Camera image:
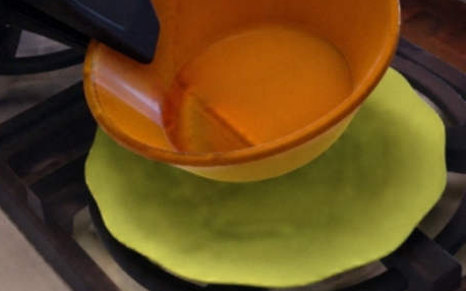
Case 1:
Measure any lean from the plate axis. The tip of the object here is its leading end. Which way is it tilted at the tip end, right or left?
right

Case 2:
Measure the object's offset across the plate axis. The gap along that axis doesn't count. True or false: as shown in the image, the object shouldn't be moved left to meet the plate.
True

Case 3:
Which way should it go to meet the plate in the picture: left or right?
Right

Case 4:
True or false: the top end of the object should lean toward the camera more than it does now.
False

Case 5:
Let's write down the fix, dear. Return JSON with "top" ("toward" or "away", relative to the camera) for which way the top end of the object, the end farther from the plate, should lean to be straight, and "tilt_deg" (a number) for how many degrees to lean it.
{"top": "away", "tilt_deg": 6.2}

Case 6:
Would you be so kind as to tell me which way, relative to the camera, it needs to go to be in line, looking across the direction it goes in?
Toward the camera

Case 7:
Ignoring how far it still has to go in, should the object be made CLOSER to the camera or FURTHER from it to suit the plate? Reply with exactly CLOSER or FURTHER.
CLOSER

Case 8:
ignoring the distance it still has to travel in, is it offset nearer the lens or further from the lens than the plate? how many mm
further from the lens, 1 mm
